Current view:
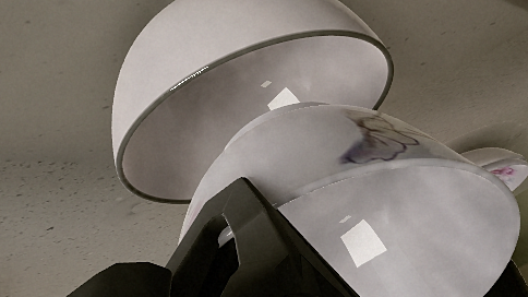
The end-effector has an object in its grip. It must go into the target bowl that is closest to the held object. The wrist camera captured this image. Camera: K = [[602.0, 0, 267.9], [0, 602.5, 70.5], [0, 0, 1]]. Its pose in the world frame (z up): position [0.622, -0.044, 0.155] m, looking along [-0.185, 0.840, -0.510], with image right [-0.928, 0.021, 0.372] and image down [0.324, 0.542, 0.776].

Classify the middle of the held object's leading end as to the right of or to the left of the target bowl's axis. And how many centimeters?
Right, 0.50 cm
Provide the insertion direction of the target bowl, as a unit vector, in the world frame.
[0.00, 0.00, -1.00]
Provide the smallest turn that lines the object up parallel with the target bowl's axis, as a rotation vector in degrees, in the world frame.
[-18, -4, 0]
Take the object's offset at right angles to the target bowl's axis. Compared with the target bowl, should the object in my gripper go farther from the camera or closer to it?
It should go closer to the camera.
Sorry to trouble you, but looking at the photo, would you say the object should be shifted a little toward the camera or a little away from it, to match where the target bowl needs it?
toward
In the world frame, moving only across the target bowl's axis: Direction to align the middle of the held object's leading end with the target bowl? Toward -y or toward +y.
-y
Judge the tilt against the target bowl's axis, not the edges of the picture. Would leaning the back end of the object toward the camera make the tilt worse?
Yes
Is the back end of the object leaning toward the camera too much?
Yes
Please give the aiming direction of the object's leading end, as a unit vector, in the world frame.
[-0.07, 0.30, -0.95]
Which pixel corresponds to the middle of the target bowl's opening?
(263, 130)
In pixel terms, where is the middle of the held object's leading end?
(290, 159)
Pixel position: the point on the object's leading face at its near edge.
(269, 109)
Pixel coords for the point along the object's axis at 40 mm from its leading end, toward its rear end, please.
(328, 246)
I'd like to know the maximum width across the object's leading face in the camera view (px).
153 px
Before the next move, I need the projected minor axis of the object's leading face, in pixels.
100 px
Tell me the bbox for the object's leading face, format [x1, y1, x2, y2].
[216, 101, 361, 211]
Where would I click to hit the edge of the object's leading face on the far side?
(308, 202)
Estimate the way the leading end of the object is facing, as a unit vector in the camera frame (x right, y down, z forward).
[-0.28, -0.60, 0.75]
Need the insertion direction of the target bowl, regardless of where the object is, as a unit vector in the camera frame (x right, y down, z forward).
[-0.37, -0.78, 0.51]
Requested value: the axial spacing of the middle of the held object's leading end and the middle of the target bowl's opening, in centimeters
1.25 cm
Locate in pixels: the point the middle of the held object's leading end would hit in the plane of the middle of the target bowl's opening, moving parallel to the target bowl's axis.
(278, 132)
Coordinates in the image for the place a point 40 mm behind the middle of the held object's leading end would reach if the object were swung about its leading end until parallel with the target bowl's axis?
(336, 258)
